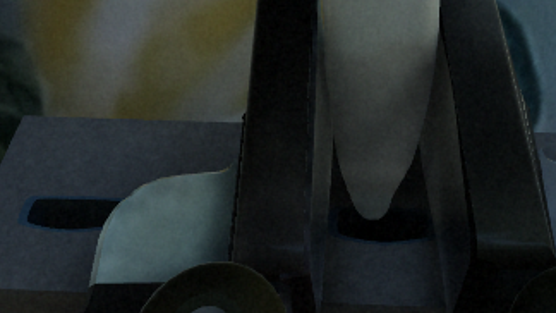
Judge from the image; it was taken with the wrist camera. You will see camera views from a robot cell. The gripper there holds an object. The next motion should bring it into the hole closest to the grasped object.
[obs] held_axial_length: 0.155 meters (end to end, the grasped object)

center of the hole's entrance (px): (383, 225)
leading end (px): (371, 210)
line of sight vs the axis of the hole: 34°
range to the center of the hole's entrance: 10.1 cm
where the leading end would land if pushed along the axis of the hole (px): (371, 214)
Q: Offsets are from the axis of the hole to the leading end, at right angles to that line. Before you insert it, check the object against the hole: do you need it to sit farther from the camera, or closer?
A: Closer
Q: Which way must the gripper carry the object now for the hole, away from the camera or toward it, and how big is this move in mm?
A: Toward the camera, 1.5 mm.
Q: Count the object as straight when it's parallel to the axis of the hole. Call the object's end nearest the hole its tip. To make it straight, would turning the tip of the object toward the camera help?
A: No
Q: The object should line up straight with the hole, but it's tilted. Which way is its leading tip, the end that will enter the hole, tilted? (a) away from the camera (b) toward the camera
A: b
